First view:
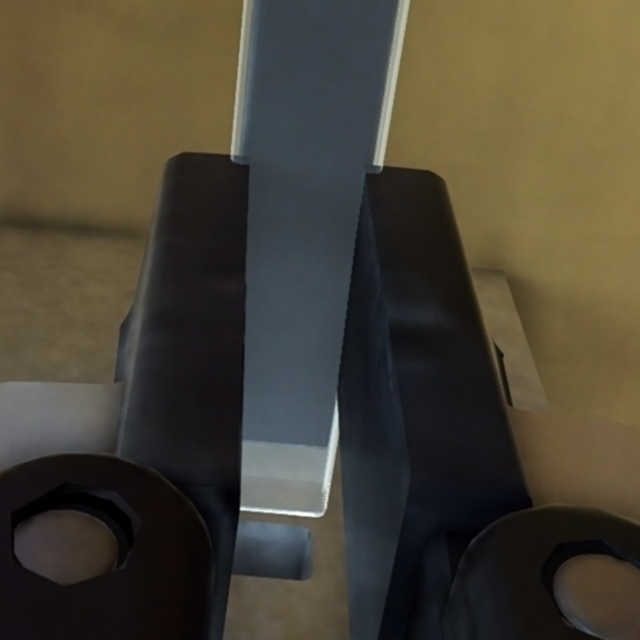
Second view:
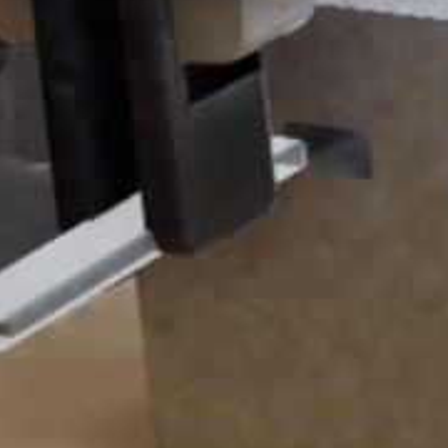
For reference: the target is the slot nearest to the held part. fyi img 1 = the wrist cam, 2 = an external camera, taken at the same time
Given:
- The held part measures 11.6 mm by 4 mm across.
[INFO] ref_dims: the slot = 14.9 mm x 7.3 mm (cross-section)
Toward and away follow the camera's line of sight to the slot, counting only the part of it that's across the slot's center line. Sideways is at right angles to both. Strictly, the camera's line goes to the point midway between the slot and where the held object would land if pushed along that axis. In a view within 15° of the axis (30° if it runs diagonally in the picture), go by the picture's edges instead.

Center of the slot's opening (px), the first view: (240, 547)
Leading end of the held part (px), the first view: (263, 499)
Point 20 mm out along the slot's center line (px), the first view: (260, 395)
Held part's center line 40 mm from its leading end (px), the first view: (312, 108)
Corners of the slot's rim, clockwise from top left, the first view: (171, 513), (311, 526), (313, 581), (165, 568)
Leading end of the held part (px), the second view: (273, 147)
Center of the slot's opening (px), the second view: (327, 150)
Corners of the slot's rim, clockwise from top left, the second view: (282, 120), (368, 132), (373, 180), (287, 168)
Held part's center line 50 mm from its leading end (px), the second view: (55, 278)
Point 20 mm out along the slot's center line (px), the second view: (245, 198)
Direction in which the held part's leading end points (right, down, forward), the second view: [0.52, -0.35, 0.78]
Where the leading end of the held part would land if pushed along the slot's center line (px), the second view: (317, 122)
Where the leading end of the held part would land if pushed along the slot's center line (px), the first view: (252, 580)
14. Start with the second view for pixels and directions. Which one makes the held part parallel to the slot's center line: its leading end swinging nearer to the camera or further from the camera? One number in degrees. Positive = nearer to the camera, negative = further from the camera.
0
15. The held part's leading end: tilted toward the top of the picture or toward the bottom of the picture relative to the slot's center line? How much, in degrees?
Up, 1°
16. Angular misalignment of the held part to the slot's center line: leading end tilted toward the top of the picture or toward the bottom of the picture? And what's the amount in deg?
Up, 1°
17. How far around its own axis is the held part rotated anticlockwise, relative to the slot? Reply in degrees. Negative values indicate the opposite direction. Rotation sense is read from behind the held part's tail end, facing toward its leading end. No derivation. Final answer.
-1
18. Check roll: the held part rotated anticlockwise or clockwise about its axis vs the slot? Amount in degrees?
Clockwise, 1°
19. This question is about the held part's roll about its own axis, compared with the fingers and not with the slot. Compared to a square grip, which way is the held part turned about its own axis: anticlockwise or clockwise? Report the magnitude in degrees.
Clockwise, 1°
